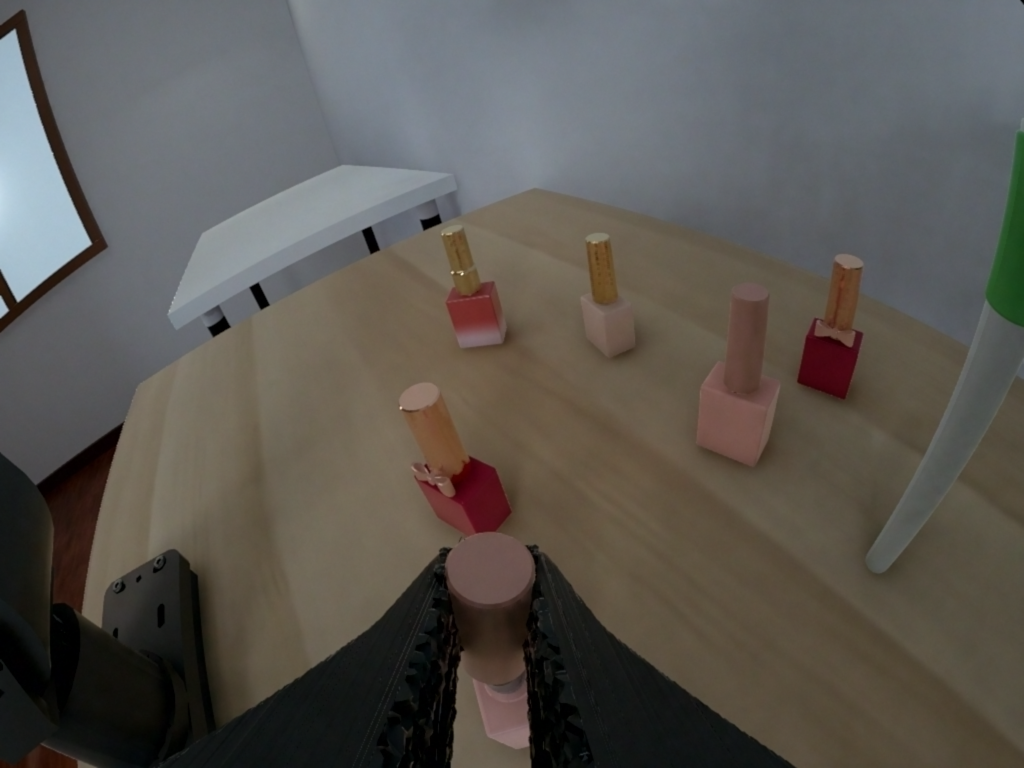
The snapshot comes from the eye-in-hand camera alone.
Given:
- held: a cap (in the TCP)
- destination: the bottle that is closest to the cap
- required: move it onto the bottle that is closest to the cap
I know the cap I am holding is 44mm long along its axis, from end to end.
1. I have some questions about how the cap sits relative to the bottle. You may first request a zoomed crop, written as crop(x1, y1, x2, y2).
crop(390, 600, 540, 750)
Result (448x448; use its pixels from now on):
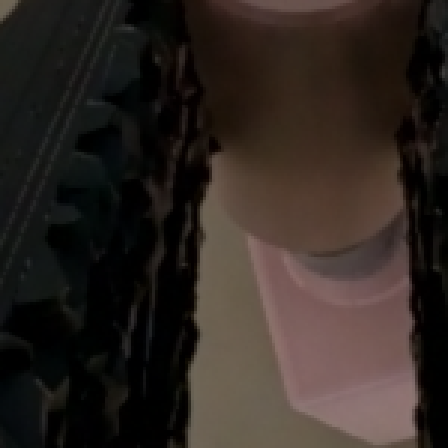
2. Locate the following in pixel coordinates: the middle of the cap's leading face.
(311, 156)
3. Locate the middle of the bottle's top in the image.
(327, 207)
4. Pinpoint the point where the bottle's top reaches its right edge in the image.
(384, 204)
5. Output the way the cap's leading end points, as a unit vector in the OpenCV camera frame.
[-0.01, 0.80, 0.61]
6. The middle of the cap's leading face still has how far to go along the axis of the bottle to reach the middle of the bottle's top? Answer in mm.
13.0 mm
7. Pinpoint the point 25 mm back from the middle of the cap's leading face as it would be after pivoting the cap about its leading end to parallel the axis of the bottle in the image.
(220, 48)
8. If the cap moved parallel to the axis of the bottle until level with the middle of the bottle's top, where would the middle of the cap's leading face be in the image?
(347, 197)
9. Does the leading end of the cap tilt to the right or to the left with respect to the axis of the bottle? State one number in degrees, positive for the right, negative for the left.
-13
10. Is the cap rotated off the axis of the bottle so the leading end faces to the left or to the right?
left
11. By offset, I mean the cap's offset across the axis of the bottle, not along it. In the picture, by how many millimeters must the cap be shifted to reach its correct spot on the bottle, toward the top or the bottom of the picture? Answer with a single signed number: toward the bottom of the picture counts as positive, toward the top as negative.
+0.8 mm
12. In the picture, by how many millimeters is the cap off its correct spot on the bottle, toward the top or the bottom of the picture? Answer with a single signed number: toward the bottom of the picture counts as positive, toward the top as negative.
-0.8 mm
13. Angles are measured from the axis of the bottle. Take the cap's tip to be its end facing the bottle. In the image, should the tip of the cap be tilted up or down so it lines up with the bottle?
up
